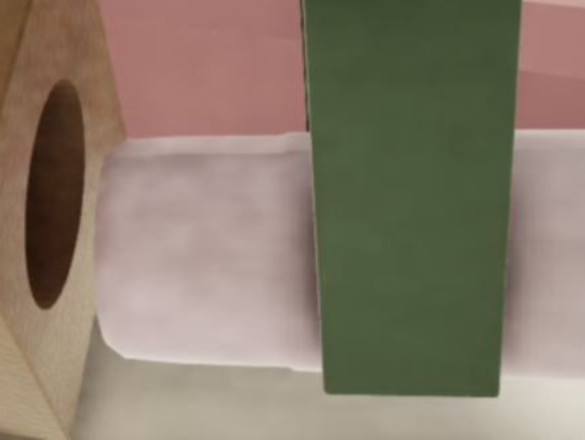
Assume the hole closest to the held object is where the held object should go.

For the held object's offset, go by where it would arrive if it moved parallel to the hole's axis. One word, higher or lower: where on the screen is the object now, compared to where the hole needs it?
lower

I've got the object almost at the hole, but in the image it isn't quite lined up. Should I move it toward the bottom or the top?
top

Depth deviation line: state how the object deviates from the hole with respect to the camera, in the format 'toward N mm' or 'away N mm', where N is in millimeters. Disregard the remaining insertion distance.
away 3.7 mm

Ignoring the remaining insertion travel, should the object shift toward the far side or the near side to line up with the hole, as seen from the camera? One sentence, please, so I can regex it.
It should shift toward the near side.

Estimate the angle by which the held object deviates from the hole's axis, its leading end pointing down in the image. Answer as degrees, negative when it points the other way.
+4.9

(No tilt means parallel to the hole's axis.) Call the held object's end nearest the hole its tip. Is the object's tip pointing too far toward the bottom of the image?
Yes

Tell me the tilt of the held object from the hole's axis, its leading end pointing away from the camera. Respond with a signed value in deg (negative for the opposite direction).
-1.2
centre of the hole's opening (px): (58, 192)
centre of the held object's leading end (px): (111, 246)
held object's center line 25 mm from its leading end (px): (260, 248)
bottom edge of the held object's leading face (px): (110, 350)
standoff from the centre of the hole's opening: 9.2 mm
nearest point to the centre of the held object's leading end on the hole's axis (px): (111, 197)
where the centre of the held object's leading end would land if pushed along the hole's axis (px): (58, 241)
